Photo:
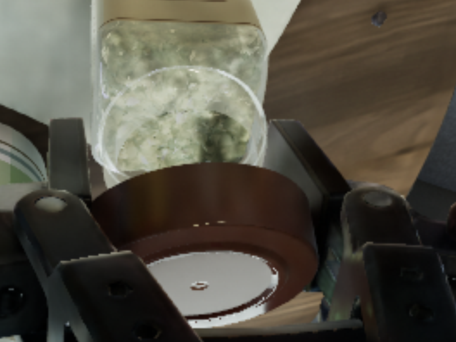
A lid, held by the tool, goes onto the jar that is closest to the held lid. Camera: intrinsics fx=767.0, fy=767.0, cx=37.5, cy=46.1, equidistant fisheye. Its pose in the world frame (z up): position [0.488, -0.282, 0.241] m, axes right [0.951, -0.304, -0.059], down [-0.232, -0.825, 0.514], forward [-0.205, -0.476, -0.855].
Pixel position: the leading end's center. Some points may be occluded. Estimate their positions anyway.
[193, 227]
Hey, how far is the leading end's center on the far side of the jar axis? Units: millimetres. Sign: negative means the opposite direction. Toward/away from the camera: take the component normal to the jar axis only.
-6.9
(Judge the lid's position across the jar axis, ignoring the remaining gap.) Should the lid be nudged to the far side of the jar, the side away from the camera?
Yes
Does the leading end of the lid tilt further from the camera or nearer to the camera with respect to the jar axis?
nearer
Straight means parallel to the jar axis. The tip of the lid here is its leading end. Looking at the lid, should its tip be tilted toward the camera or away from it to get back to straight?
away
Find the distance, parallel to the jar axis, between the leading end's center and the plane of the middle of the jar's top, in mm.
26.4 mm
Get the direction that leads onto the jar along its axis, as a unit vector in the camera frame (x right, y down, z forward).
[0.06, -0.51, 0.86]
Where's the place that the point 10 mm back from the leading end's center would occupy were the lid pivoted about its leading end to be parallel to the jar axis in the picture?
[199, 265]
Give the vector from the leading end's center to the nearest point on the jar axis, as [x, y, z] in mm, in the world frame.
[-0.1, -6.9, 0.0]
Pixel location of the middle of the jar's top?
[187, 166]
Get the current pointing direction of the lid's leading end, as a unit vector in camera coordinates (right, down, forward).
[0.02, -0.72, 0.69]
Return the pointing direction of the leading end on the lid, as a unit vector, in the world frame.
[0.05, 0.26, -0.96]
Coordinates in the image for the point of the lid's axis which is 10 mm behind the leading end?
[198, 274]
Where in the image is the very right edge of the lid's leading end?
[309, 211]
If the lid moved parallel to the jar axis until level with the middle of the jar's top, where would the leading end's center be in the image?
[181, 142]
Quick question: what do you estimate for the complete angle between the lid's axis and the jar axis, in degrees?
15.5°
